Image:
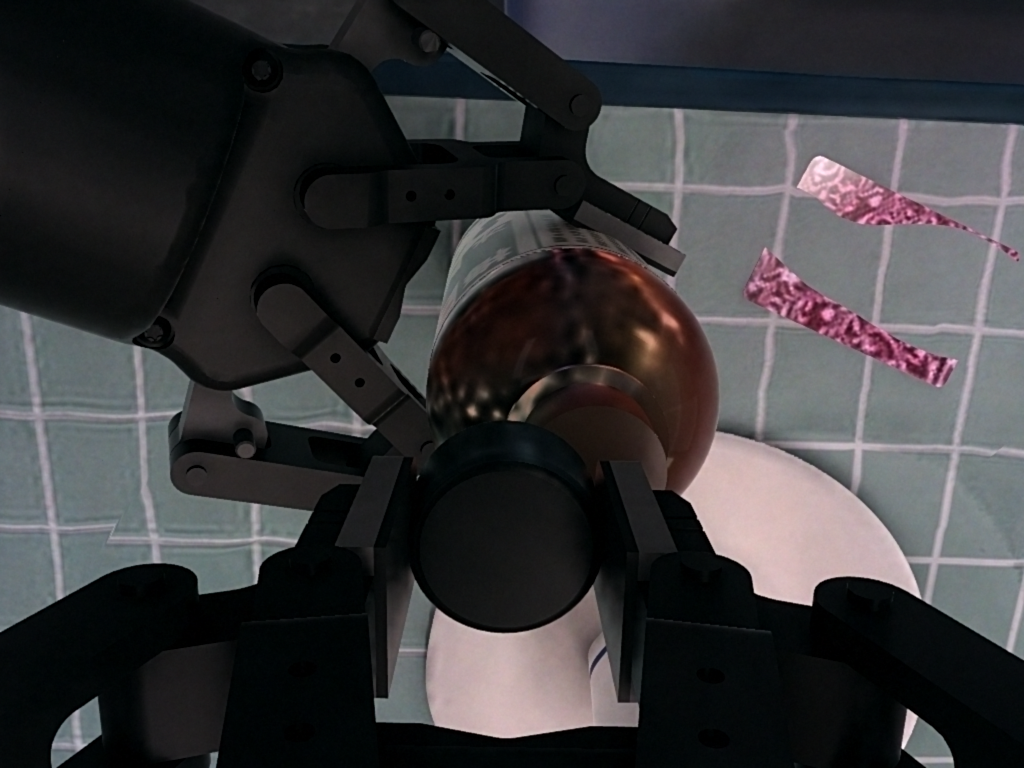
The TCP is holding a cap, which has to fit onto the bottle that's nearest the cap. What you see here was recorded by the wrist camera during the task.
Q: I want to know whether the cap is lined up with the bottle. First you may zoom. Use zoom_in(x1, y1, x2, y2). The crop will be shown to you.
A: zoom_in(230, 188, 810, 768)
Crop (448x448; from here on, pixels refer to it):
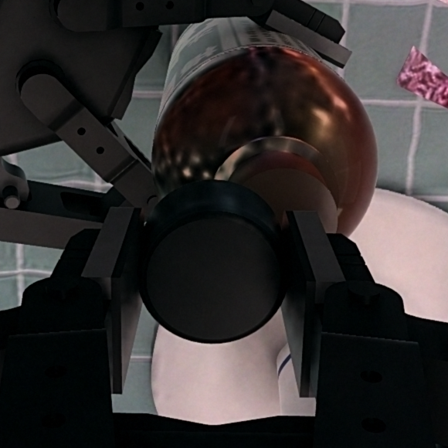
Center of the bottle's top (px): (281, 222)
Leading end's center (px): (212, 245)
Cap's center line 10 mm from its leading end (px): (212, 265)
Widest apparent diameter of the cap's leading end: 141 px
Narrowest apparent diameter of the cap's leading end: 129 px
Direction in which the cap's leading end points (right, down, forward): [-0.01, -0.30, 0.96]
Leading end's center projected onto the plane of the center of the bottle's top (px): (212, 238)
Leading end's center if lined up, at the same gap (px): (283, 228)

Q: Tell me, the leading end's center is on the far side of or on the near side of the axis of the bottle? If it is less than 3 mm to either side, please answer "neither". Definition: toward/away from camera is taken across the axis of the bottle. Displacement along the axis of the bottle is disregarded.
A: neither

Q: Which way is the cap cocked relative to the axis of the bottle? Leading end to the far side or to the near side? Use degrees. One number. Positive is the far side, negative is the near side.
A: -1

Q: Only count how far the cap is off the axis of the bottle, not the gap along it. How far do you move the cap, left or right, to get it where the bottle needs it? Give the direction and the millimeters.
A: 16 mm right

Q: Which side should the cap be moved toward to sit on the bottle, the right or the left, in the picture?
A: right
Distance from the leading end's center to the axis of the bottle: 16 mm
